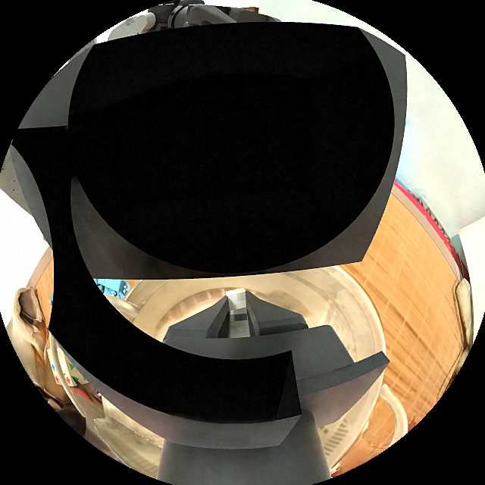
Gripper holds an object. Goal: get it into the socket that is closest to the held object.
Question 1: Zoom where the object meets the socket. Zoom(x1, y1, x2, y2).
zoom(180, 260, 280, 360)
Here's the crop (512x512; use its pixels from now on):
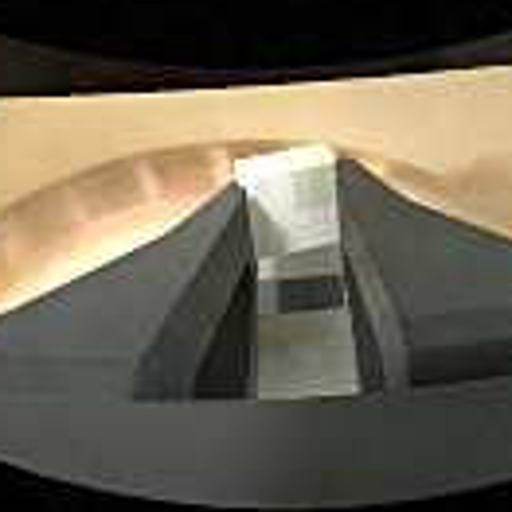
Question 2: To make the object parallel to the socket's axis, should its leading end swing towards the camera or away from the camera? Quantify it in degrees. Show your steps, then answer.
Leading end at (294, 239)
10 mm back along its center line: (289, 189)
If it were straight, that would be at (289, 187)
The difference has a component of 1.5 px towards the camera
At about 3.15 px/mm, that's 1.5 / 3.15 = 0.5 mm
Its rear end leans asin(0.5 / 10) = 3° that way, so its leading end points away from the camera
So: 3° towards
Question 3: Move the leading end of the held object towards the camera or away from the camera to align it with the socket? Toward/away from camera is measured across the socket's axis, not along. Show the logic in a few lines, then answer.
Leading end at (294, 239), socket at (297, 294)
Gap along the axis ≈ 17.5 mm
Pushed straight in, it lands at (303, 321)
Its miss has a component of 27.8 px towards the camera
Scale that way ≈ 3.4 px/mm
Offset = 27.8 / 3.4 = 8.2 mm
So: Away
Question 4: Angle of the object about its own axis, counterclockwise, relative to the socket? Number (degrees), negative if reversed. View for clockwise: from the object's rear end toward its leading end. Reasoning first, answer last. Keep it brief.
Across its leading end, its midline runs from (249, 250) to (338, 229)
Matched to the socket, that would run from (247, 243) to (341, 235)
So it's rolled about 14° counterclockwise
So: 14
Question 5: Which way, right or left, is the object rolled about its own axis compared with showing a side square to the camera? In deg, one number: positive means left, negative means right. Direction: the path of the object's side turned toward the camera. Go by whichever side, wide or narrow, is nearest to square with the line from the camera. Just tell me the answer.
-13
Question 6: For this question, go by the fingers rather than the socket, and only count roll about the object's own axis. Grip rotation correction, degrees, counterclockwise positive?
-16°
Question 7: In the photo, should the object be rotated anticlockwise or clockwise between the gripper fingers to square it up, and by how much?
It should be rotated 16° clockwise between the fingers.
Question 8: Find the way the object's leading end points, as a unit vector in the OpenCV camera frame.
[0.07, 0.96, 0.26]
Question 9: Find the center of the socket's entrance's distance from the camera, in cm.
16.4 cm
